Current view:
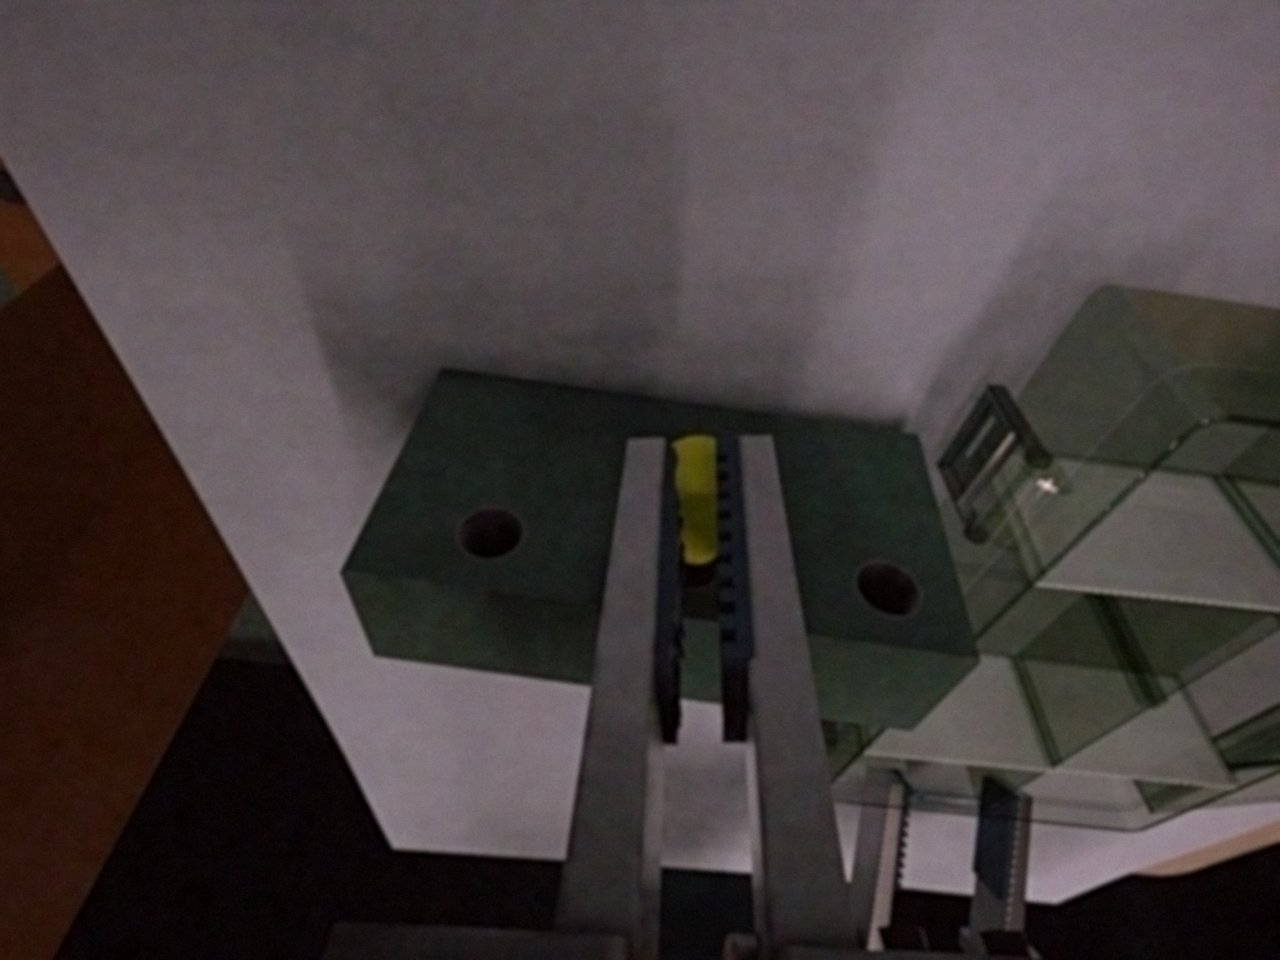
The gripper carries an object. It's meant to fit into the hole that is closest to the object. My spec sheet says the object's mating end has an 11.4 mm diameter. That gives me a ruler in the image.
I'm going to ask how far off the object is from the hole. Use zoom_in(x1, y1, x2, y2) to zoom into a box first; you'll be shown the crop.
zoom_in(600, 450, 820, 670)
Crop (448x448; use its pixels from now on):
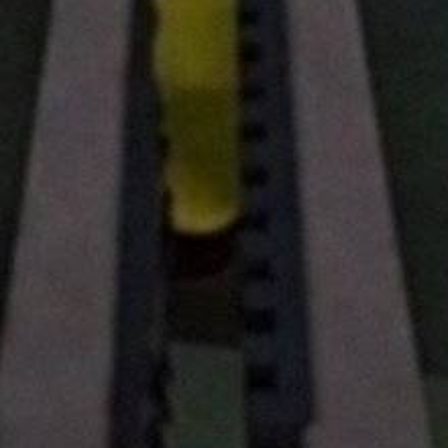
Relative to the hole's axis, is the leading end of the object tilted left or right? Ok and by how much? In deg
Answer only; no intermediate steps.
7° right
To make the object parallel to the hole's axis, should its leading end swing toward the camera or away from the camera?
Toward
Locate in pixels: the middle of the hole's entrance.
(182, 225)
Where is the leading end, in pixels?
(195, 201)
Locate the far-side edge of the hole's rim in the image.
(195, 177)
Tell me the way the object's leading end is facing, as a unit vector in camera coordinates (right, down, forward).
[0.04, 0.65, 0.75]
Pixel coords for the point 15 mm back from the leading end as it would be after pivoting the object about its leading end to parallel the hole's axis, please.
(223, 96)
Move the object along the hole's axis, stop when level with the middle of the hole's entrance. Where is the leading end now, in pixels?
(189, 225)
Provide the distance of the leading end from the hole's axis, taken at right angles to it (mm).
1
